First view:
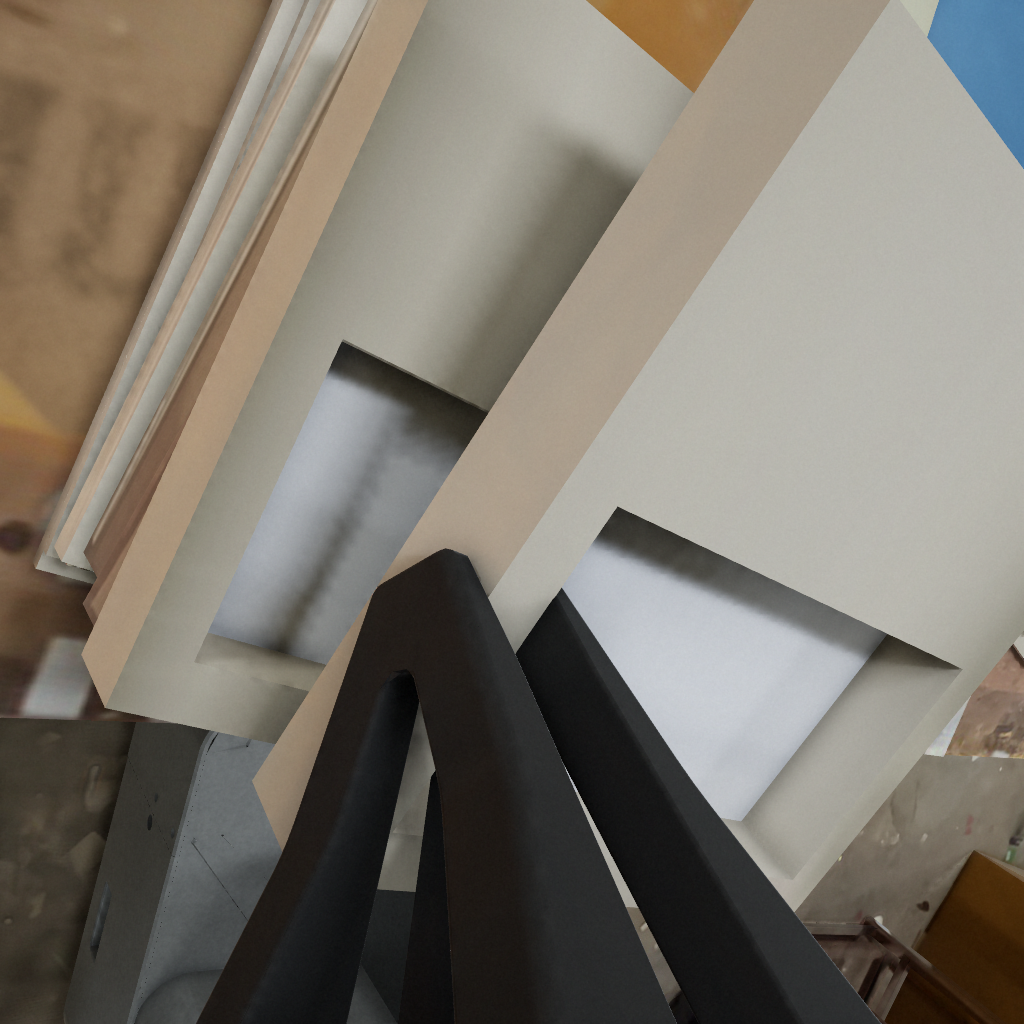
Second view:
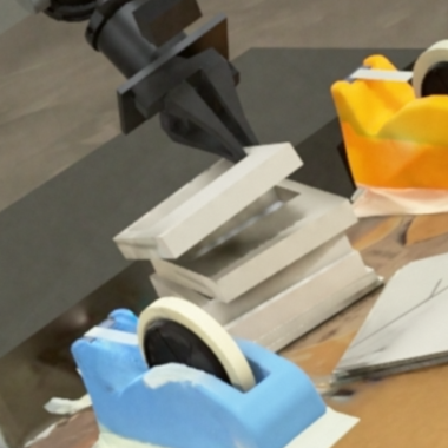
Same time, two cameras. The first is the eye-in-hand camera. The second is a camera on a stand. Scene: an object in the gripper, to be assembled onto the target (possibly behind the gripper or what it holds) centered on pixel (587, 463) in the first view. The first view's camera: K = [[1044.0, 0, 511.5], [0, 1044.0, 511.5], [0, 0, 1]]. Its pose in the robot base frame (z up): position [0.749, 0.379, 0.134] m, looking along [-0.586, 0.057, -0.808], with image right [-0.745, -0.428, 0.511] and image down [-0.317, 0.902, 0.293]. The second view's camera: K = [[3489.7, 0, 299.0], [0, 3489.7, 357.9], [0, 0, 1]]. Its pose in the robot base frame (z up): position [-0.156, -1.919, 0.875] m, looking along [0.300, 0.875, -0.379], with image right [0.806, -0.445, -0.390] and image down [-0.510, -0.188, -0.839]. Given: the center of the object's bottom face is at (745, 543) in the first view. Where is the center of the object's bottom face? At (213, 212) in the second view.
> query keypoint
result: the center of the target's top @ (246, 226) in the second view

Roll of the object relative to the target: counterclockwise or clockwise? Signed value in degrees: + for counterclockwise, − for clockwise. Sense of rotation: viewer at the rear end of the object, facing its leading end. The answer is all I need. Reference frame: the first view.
-1

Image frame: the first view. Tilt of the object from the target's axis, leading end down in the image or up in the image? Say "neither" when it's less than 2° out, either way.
Up

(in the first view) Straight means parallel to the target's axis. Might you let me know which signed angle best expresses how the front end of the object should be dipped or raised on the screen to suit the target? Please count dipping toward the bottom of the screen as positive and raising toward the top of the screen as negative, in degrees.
+12°

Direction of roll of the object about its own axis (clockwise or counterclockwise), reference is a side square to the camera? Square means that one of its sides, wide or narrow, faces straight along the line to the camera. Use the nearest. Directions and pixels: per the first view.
Counterclockwise

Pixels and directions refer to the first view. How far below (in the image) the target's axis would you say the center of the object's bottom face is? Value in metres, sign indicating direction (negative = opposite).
0.001

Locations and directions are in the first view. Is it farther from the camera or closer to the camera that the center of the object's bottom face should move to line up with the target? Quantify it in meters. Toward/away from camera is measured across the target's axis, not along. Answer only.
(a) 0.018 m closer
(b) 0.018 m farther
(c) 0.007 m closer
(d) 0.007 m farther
a

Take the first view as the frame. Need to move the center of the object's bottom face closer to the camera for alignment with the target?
Yes

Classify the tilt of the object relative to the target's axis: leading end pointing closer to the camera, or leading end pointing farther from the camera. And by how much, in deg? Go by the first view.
5° closer

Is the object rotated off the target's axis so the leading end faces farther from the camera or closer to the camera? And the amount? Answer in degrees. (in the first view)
5° closer

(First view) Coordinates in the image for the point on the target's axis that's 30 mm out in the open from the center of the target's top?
(703, 516)

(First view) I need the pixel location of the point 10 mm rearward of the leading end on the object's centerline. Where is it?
(786, 576)

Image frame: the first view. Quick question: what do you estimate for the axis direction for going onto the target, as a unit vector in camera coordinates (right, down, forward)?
[-0.51, -0.29, 0.81]

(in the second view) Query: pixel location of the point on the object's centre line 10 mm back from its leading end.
(206, 201)

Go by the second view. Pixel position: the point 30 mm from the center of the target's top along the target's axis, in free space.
(230, 192)

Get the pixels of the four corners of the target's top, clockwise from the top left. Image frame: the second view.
(147, 254), (275, 175), (349, 198), (216, 281)

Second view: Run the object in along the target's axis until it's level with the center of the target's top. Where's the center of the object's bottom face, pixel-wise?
(226, 239)

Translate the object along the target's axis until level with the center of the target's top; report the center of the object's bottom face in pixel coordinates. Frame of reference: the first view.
(657, 502)

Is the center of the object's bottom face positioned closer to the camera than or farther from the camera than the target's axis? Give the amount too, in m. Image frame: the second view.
0.005 m closer

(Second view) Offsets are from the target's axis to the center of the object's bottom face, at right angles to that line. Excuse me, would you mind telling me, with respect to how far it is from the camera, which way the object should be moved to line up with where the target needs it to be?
Farther from the camera
